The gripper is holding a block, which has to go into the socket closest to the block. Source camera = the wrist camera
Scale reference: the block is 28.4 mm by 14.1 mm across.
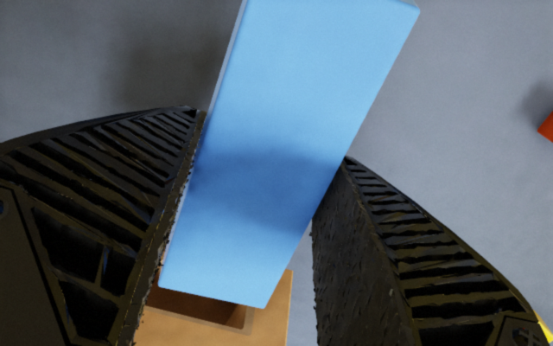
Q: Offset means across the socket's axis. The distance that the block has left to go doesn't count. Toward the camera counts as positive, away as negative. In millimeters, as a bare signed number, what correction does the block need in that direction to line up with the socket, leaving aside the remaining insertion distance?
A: -4.7
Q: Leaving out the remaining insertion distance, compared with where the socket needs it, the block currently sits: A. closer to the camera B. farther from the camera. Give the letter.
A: A
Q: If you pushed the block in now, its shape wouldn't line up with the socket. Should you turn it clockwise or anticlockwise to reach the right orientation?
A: Turn it clockwise.
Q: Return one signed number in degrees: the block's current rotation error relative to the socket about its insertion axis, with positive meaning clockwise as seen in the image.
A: -3.1
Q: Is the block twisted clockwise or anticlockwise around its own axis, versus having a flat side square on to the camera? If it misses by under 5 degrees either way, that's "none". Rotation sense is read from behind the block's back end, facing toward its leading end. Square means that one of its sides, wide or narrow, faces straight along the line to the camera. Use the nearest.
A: Anticlockwise
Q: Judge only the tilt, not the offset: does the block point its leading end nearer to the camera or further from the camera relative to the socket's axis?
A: Nearer
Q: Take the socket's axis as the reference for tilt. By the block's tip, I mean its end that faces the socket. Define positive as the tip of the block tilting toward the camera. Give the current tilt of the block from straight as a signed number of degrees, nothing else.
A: 12.1
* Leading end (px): x=214, y=278
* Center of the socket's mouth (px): x=199, y=293
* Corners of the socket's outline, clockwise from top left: x=157, y=258, x=250, y=283, x=243, y=330, x=142, y=304
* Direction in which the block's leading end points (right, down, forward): [-0.33, 0.76, 0.56]
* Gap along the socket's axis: 19.6 mm
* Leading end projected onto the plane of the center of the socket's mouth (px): x=198, y=309
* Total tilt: 12.4 degrees
